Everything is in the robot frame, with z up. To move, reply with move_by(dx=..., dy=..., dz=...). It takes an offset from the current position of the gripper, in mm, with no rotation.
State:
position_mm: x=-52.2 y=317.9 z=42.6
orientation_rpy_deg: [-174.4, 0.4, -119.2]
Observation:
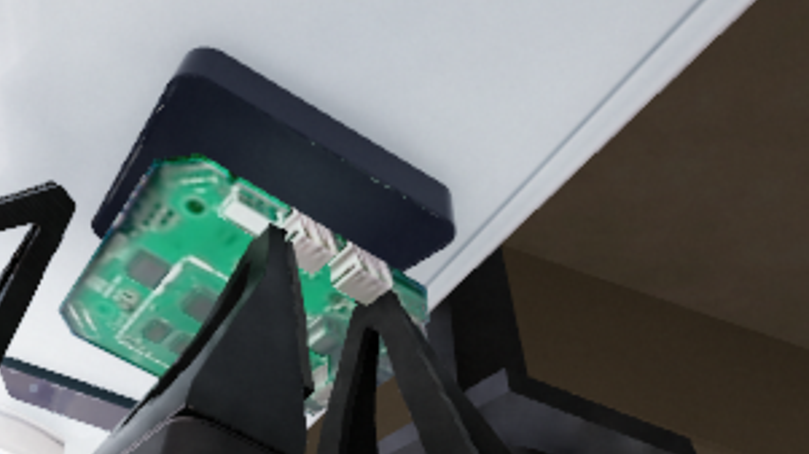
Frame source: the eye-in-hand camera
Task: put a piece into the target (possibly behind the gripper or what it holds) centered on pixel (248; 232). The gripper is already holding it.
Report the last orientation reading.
[-174.4, 0.4, -119.2]
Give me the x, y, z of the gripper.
x=-52.2 y=317.9 z=42.6
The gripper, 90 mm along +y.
move_by(dx=0.0, dy=90.0, dz=0.0)
